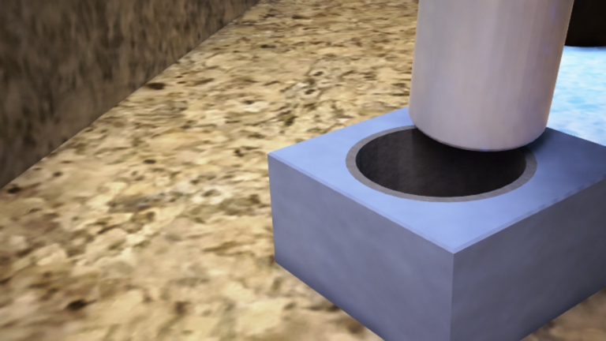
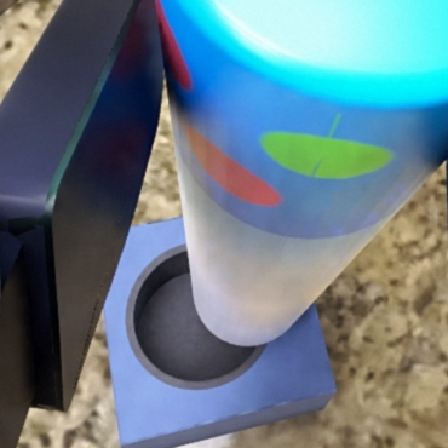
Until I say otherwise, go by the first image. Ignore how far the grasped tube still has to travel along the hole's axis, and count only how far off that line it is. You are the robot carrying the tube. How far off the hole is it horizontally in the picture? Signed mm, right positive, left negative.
+8 mm
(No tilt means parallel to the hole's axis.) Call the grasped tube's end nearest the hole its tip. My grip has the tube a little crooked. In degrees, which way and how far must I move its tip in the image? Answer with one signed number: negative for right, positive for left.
-4°
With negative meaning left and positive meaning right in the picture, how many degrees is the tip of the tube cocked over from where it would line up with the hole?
-4°
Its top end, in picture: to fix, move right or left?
left
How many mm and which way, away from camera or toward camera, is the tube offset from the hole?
13 mm away from the camera.
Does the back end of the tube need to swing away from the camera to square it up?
Yes
